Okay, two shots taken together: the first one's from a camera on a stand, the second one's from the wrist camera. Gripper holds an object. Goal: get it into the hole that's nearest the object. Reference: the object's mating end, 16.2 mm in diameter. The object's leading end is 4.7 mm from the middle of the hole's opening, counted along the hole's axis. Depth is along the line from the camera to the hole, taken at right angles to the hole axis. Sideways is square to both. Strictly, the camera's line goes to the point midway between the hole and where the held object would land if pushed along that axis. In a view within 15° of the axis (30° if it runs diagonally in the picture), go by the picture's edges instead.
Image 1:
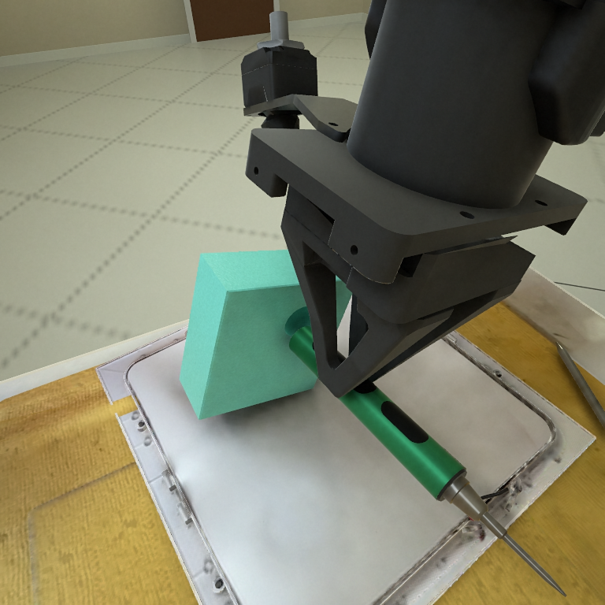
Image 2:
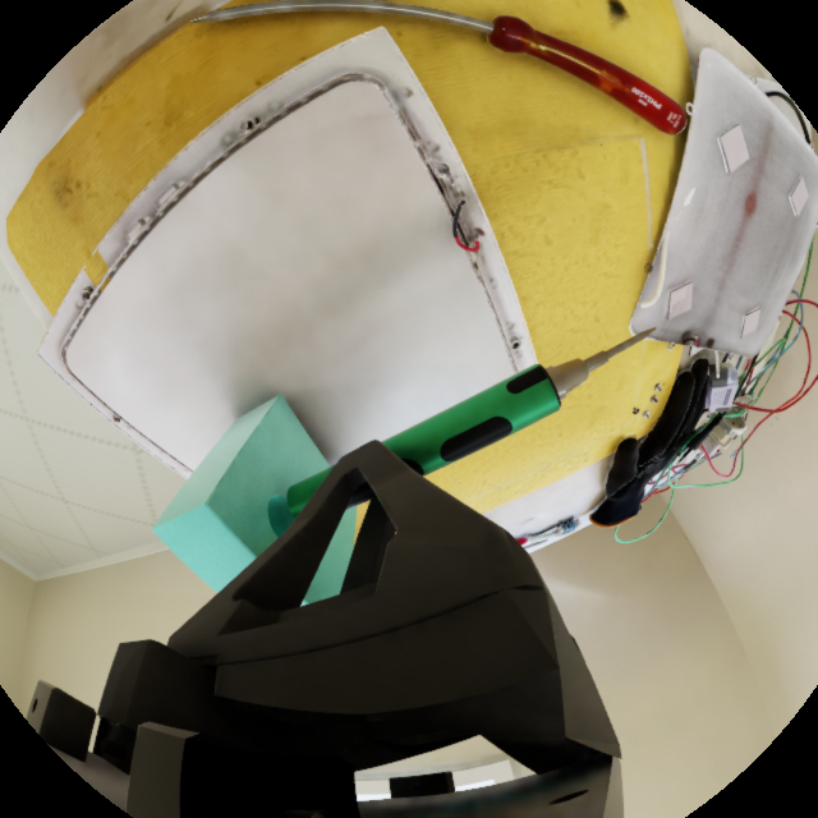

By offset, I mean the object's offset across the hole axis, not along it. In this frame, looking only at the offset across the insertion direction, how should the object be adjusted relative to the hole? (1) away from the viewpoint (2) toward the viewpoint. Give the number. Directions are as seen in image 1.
2

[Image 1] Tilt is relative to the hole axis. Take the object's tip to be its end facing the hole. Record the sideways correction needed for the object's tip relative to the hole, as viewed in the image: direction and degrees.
Right, 6°

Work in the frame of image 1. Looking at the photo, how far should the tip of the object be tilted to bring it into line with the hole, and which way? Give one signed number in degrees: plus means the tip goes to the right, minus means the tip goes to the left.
6°

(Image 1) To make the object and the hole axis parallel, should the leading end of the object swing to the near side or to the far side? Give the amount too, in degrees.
0°

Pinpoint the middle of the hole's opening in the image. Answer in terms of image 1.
(301, 321)

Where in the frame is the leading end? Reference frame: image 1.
(301, 338)

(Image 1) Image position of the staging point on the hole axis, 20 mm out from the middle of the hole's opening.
(322, 347)

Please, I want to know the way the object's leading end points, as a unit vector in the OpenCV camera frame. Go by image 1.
[-0.59, -0.52, 0.62]

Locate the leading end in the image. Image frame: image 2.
(300, 505)

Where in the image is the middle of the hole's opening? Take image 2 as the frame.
(285, 520)

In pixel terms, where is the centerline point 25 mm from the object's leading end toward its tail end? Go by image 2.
(354, 481)

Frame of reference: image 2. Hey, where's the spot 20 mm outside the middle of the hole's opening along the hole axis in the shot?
(330, 502)

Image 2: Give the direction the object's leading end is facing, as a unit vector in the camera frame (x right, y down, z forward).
[-0.87, 0.45, 0.22]

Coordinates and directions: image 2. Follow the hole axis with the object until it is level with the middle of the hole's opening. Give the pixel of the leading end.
(290, 509)

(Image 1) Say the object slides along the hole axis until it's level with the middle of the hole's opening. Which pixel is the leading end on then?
(296, 332)

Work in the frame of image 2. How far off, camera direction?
6.4 mm too far from the camera.

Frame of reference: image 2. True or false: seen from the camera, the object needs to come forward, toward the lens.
True
